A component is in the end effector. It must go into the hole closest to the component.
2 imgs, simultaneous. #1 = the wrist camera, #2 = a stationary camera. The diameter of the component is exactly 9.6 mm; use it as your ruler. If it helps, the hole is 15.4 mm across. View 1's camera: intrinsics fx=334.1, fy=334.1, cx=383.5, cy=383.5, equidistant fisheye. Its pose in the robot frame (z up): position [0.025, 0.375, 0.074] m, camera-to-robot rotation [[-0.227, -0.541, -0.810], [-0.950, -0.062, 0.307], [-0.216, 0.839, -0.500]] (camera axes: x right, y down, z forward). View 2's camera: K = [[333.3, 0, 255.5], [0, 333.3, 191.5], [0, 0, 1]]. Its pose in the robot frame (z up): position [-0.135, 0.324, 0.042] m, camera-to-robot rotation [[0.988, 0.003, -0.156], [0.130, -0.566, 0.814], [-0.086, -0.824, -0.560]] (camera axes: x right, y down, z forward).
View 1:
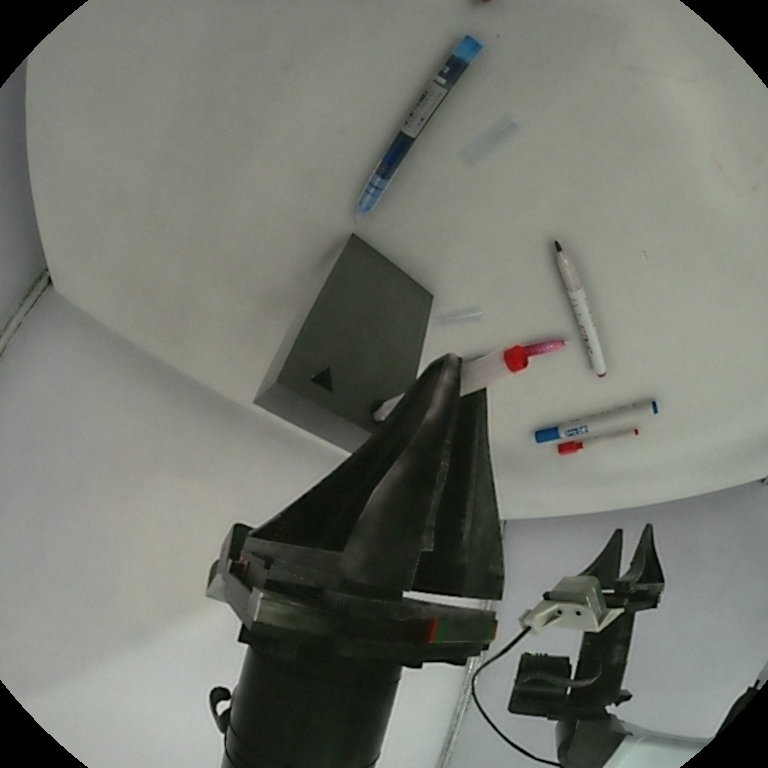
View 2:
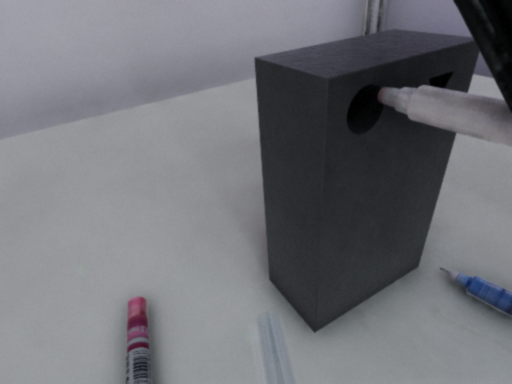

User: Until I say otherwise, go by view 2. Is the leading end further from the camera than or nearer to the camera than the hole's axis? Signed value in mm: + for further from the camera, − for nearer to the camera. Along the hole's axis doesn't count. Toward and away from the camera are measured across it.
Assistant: 2.0

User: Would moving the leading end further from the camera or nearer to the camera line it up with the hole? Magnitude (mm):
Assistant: 2.0 mm nearer

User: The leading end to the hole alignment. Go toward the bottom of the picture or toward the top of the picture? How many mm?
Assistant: 5.6 mm down

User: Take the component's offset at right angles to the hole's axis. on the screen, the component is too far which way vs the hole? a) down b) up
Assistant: b

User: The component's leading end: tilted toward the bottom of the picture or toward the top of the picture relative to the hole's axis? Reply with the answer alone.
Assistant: Down

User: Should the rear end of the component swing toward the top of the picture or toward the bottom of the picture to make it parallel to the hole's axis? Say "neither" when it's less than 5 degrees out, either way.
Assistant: neither

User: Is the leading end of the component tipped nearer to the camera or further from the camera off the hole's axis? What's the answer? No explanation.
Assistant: Nearer
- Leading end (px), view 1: (375, 417)
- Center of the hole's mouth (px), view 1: (382, 413)
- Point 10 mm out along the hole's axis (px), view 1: (395, 408)
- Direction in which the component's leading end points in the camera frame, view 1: [-0.55, 0.29, 0.78]
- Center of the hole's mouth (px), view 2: (365, 110)
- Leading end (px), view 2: (379, 94)
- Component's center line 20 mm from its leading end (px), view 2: (444, 109)
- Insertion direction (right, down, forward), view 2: [-0.51, -0.45, 0.73]
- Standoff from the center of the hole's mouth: 1.0 mm
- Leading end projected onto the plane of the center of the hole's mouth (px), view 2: (377, 93)
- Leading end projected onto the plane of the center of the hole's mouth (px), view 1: (374, 417)
